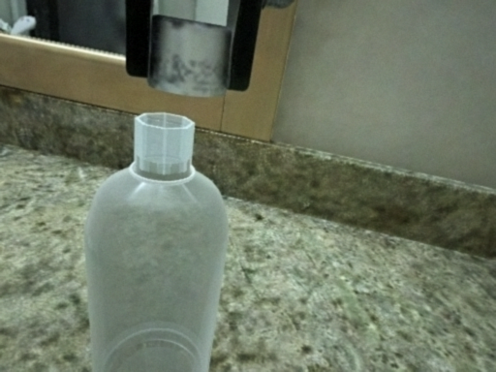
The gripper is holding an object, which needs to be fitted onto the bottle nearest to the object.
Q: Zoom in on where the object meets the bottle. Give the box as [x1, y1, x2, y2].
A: [70, 0, 280, 210]
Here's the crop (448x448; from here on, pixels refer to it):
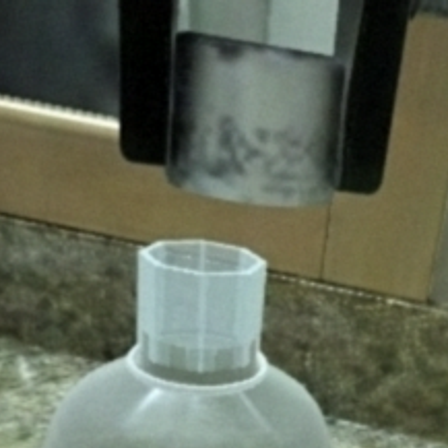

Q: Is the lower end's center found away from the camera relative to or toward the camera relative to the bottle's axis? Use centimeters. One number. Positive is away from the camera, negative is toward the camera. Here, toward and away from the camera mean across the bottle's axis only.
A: -0.7

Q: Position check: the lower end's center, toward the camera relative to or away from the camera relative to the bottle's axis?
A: Toward

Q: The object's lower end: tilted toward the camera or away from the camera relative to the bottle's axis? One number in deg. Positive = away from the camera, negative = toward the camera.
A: -1
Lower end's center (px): (250,187)
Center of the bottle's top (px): (204,255)
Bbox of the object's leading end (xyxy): [163, 170, 332, 207]
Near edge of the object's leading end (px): (251,203)
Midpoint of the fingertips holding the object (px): (252,169)
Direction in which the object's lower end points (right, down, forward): [-0.16, 0.90, 0.41]

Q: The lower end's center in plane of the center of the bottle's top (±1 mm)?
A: No
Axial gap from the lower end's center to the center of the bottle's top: 1.5 cm
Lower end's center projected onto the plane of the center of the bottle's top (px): (243,271)
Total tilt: 1°
